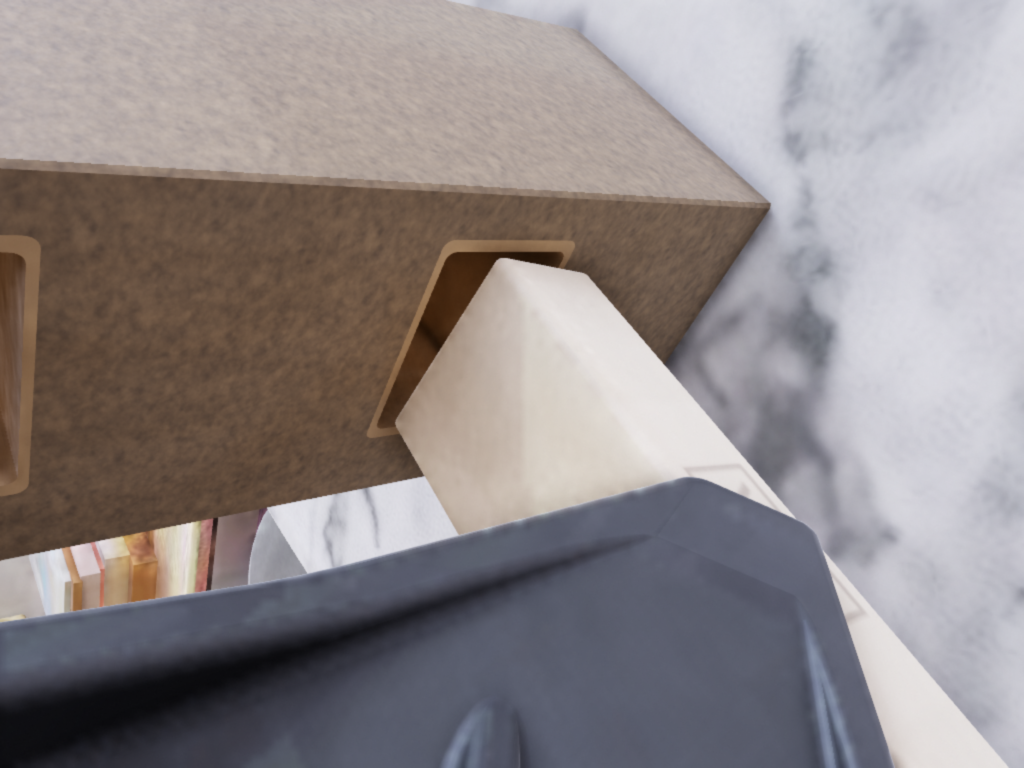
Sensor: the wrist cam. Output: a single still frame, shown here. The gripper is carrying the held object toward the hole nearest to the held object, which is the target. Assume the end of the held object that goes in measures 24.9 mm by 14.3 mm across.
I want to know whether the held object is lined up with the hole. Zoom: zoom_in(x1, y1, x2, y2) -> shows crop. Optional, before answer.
zoom_in(230, 150, 670, 590)
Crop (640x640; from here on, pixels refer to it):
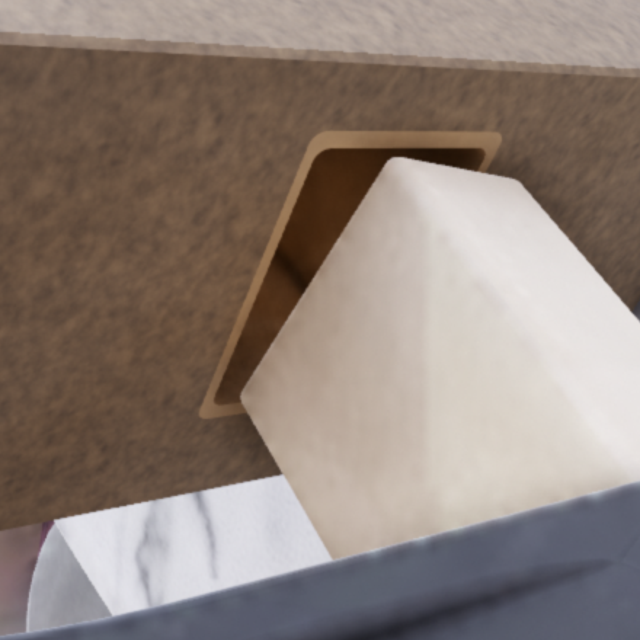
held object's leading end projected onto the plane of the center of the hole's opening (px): (360, 267)
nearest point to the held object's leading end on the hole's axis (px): (359, 300)
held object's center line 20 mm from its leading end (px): (509, 478)
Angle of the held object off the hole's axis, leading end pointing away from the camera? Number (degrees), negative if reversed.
1
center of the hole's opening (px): (345, 281)
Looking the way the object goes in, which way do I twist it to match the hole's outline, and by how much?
Counterclockwise, 10°
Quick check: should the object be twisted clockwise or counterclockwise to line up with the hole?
counterclockwise
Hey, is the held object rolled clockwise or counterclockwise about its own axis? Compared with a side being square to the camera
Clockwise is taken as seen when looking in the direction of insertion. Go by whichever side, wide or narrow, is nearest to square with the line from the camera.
counterclockwise
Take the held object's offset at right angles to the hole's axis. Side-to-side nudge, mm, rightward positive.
-1.6 mm
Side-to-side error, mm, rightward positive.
1.6 mm
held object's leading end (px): (374, 287)
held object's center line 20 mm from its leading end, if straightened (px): (510, 479)
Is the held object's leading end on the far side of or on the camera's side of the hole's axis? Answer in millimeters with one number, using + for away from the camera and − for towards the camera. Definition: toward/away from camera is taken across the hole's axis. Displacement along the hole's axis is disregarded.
-0.4
